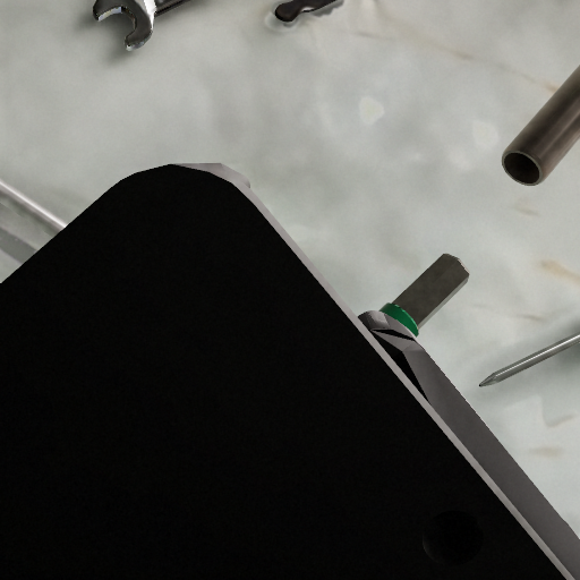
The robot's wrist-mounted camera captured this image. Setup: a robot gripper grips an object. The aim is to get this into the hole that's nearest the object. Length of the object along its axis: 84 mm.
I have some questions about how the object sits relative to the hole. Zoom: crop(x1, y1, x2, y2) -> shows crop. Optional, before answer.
crop(290, 60, 580, 350)
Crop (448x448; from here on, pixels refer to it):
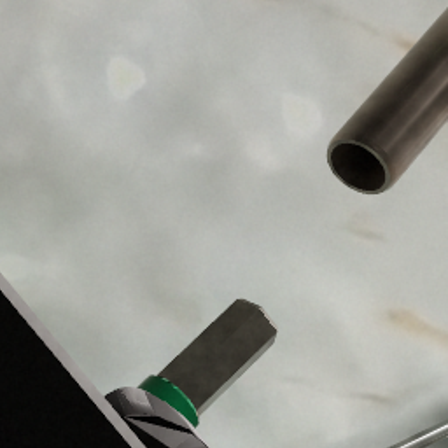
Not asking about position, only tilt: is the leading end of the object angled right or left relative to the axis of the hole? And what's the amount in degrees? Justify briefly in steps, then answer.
Leading end at (258, 318)
10 mm back along its center line: (214, 361)
If it were straight, that would be at (219, 364)
The difference has a component of 6.2 px left
At about 6.73 px/mm, that's 6.2 / 6.73 = 0.9 mm
Its tail end leans asin(0.9 / 10) = 5° that way, so its leading end points right
Final answer: Right, 5°
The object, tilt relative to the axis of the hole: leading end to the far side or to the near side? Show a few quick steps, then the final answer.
If it were straight, the object would be seen about 63° from end-on
It's seen about 66° from end-on
Its tail end leans 66 - 63 = 3° to the far side, so its leading end points to the near side
Final answer: Near side
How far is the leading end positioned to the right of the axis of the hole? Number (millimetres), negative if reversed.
3.5
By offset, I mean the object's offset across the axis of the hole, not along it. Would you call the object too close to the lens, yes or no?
No
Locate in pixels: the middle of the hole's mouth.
(357, 167)
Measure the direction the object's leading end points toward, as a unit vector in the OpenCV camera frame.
[0.73, -0.66, 0.21]
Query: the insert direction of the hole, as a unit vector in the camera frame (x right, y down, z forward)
[0.65, -0.70, 0.29]
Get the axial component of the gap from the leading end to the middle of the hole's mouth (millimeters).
31.1 mm
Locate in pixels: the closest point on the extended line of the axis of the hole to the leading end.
(243, 299)
